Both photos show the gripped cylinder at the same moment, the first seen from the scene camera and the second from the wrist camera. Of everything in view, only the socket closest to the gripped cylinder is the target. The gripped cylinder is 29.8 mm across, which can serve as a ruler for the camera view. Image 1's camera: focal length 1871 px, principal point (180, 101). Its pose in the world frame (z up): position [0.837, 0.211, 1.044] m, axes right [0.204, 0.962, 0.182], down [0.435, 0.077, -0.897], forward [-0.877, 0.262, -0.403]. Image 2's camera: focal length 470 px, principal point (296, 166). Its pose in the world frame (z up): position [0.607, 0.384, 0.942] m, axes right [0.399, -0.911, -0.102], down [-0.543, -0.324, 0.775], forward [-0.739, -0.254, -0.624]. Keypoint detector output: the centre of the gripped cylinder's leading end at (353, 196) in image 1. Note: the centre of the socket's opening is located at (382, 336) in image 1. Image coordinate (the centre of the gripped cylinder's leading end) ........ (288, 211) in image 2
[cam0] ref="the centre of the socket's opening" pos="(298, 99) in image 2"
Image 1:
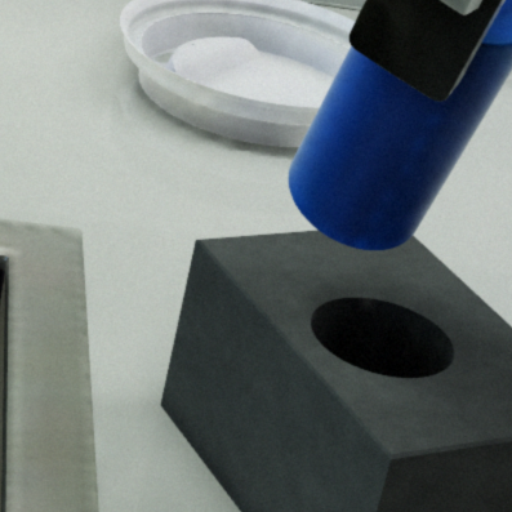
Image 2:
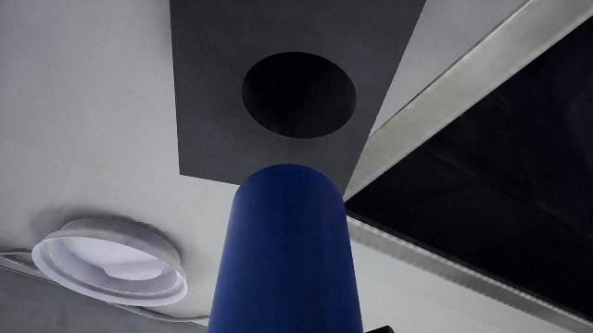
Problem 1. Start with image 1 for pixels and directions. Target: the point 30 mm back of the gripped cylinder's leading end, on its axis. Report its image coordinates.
(407, 100)
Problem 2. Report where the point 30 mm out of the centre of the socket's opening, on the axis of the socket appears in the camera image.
(415, 210)
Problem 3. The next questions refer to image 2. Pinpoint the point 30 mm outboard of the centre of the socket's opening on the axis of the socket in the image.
(285, 190)
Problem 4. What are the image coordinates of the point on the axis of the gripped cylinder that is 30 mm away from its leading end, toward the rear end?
(286, 296)
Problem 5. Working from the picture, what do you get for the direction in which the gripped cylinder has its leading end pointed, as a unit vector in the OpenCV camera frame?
[0.00, -0.50, 0.86]
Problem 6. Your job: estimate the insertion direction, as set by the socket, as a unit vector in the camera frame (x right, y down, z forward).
[0.10, -0.77, 0.62]
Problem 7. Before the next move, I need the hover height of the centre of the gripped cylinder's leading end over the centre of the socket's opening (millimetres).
24 mm
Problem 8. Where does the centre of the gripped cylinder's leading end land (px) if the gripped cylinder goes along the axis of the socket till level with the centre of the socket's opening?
(297, 144)
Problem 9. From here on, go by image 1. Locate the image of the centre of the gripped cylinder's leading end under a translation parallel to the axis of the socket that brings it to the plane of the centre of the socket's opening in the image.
(329, 293)
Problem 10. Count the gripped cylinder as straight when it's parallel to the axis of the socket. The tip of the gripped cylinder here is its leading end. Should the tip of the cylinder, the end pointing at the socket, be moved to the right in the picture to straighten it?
Yes
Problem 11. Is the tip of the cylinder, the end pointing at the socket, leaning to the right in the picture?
No
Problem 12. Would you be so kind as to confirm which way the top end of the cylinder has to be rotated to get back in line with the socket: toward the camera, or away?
Away
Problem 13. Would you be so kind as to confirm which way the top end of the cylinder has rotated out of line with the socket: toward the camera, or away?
Toward
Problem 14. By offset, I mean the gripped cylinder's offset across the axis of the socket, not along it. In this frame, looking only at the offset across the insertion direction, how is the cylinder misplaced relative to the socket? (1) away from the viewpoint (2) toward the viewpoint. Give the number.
1
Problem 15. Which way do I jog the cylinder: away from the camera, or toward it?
toward
